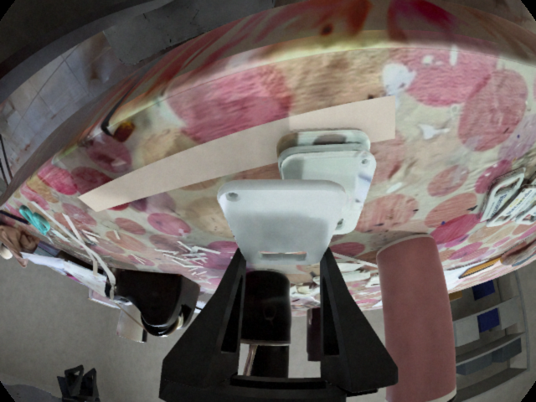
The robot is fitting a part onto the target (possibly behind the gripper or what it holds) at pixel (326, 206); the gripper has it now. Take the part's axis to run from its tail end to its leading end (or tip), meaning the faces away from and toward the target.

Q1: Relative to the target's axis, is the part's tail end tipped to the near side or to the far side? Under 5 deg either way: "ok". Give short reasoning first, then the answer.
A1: Leading end at (282, 230)
10 mm back along its center line: (282, 250)
If it were straight, that would be at (282, 250)
The difference has a component of 0.1 px to the far side
At about 0.9 px/mm, that's 0.1 / 0.9 = 0.1 mm
Its tail end leans asin(0.1 / 10) = 1° that way, so its leading end points to the near side
Answer: ok
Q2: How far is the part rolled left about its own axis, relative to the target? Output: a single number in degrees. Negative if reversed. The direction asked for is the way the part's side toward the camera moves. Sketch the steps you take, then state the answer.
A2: Across its leading end, its midline runs from (234, 229) to (331, 230)
Matched to the target, that would run from (235, 231) to (331, 228)
So it's rolled about 5° right
Answer: -5
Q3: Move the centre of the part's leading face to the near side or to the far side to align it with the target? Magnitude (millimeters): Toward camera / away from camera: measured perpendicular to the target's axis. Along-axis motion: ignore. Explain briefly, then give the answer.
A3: Leading end at (282, 230), target at (326, 206)
Gap along the axis ≈ 27.1 mm
Pushed straight on, it lands at (282, 185)
Its miss has a component of 24.3 px to the near side
Scale that way ≈ 1.04 px/mm
Offset = 24.3 / 1.04 = 23.4 mm
Answer: 23.4 mm to the far side
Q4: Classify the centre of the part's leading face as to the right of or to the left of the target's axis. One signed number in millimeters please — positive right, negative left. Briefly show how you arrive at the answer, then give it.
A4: Leading end at (282, 230), target at (326, 206)
Gap along the axis ≈ 27.1 mm
Pushed straight on, it lands at (282, 185)
Its miss has a component of 42.2 px left
Scale that way ≈ 1.75 px/mm
Offset = 42.2 / 1.75 = 24.1 mm
Answer: -24.1
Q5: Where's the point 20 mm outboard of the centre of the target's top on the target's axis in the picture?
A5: (330, 235)
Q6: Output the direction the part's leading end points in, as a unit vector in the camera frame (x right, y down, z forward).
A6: [0.05, -0.82, 0.57]
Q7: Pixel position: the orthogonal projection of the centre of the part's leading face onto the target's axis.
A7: (331, 247)
